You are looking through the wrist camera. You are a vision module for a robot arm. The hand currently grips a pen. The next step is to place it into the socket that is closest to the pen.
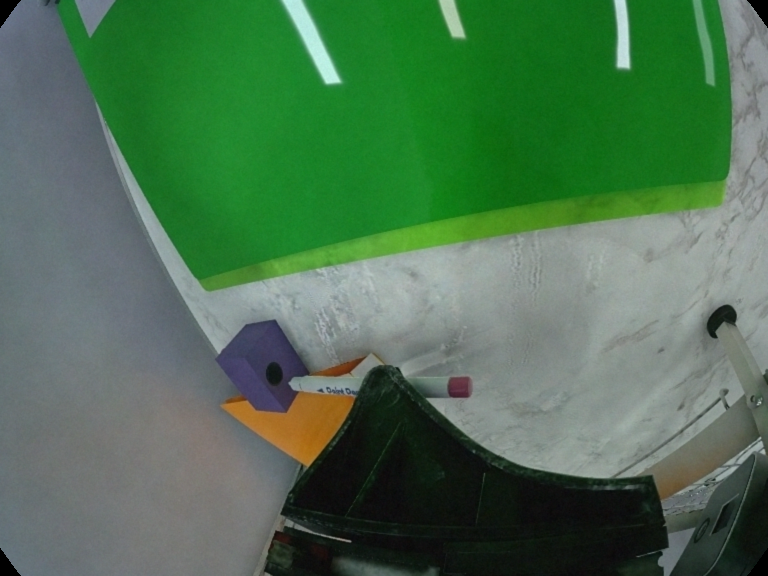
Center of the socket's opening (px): [274, 374]
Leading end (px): [289, 383]
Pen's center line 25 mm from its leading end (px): [319, 385]
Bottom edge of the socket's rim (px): [275, 384]
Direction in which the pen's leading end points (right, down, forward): [-0.85, 0.14, 0.51]
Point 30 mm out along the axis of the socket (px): [310, 372]
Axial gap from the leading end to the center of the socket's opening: 1.88 cm
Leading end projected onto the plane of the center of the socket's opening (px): [267, 383]
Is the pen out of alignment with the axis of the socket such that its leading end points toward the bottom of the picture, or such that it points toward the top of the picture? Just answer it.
Up
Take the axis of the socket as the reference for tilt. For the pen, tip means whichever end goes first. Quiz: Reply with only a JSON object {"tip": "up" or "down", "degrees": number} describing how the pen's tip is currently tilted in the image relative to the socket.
{"tip": "up", "degrees": 3.2}
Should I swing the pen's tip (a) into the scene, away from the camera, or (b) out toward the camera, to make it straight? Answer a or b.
b
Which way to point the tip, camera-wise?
Toward the camera.
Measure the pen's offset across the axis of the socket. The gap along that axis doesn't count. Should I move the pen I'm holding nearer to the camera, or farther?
I should move it farther.
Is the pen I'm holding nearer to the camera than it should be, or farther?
It's nearer than it should be.
